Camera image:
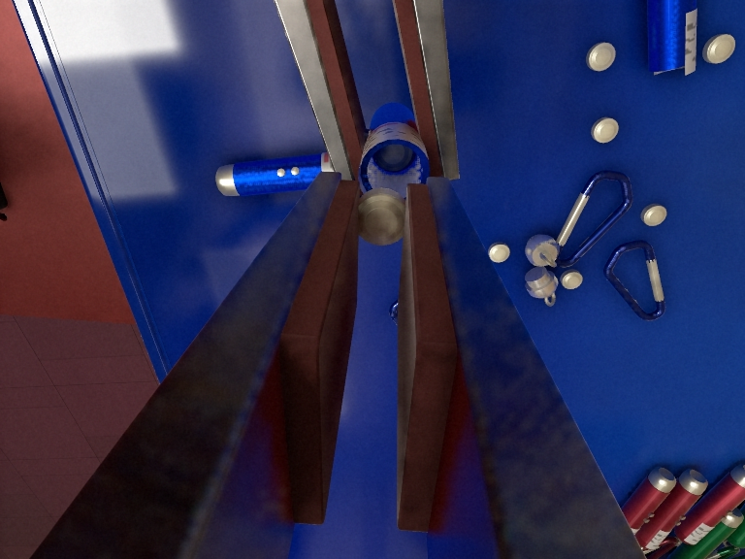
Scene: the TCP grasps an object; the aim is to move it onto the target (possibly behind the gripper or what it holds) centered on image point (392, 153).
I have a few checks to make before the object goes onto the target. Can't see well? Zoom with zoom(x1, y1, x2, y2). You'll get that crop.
zoom(310, 90, 470, 250)
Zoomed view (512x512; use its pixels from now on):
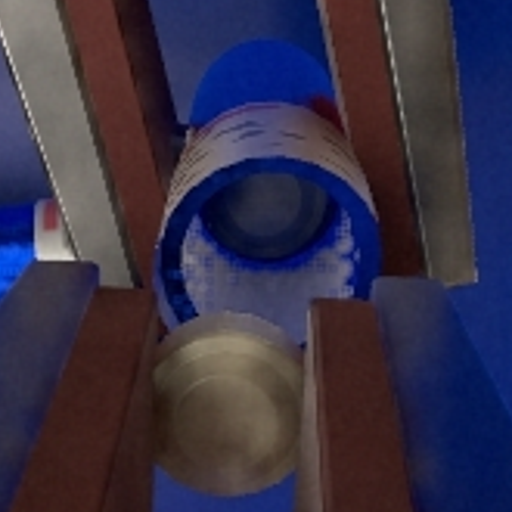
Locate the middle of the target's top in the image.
(263,203)
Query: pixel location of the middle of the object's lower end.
(228,393)
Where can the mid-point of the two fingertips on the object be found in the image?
(223,504)
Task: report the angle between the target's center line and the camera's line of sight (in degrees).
13.7
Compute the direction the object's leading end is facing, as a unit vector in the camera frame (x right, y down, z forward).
[0.05, -0.53, 0.84]
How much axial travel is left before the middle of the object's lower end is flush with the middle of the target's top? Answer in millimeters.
Hard to tell from nearly end-on: probably 25 to 36 mm. A side view would help.
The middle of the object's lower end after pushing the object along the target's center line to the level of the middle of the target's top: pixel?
(239,231)
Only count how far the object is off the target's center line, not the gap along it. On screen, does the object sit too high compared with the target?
No
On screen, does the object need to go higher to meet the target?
Yes
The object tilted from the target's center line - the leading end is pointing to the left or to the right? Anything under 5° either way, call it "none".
none
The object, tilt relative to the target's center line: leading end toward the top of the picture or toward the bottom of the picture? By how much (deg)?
2.6° up
